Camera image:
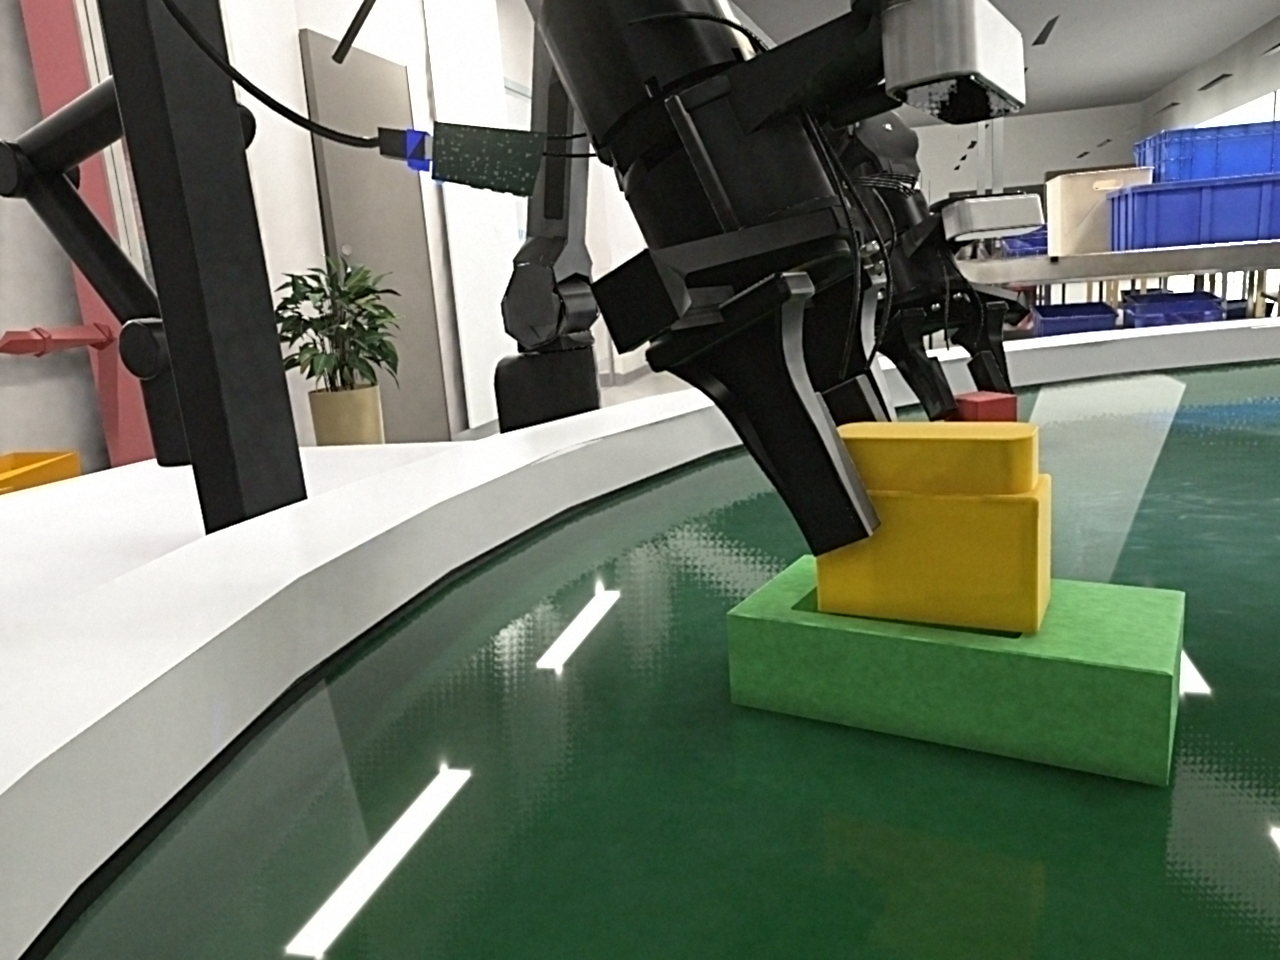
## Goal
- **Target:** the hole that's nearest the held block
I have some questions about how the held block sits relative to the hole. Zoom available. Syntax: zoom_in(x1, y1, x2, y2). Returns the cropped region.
zoom_in(650, 250, 1230, 830)
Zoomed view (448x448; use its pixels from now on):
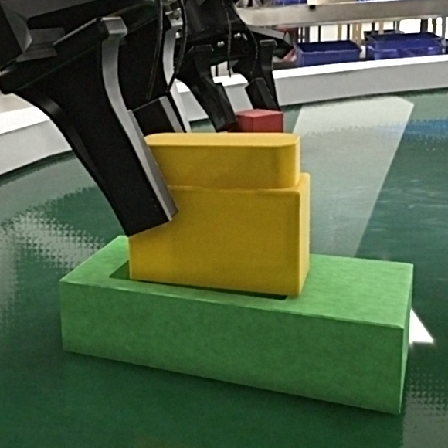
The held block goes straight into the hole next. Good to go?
Not yet. Roll the held block 2.4° clockwise, as seen from its top. Move the held block 6 mm left and 2 mm away from the camera. Then push it straight in.
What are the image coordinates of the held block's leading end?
[218, 273]
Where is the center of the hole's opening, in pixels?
[203, 273]
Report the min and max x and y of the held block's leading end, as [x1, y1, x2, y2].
[128, 254, 309, 296]
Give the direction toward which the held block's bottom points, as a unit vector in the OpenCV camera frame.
[0.08, 0.97, 0.21]
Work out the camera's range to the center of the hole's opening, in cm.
30.8 cm
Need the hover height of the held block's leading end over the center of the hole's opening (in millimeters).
0 mm
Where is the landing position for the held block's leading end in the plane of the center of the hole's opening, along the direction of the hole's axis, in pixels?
[218, 275]
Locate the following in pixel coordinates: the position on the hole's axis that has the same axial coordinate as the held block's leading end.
[203, 271]
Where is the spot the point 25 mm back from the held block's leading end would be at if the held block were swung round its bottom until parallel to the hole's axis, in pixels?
[217, 213]
